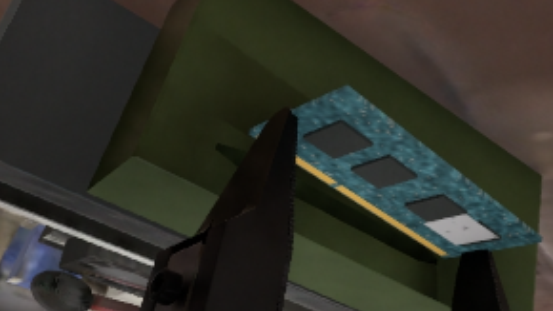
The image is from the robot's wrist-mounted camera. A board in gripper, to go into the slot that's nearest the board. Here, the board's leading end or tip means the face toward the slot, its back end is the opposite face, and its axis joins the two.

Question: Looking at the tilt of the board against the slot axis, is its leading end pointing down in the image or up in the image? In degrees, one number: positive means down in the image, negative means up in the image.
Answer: -4

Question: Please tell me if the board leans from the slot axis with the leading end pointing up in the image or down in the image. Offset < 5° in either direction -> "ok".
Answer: ok

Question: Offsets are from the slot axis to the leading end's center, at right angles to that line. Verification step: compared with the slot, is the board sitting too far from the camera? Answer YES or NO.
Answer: YES

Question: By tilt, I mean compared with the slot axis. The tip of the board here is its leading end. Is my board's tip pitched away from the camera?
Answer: No.

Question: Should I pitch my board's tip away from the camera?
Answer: Yes.

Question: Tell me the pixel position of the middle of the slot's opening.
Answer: (338, 210)

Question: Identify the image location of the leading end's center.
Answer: (358, 201)

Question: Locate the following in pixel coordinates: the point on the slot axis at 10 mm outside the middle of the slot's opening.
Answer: (364, 200)

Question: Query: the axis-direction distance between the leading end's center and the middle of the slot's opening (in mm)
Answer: 5.7 mm

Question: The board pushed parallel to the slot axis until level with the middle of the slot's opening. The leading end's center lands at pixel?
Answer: (344, 207)

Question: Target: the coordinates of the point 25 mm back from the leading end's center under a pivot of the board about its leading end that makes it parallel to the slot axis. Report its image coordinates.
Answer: (431, 174)
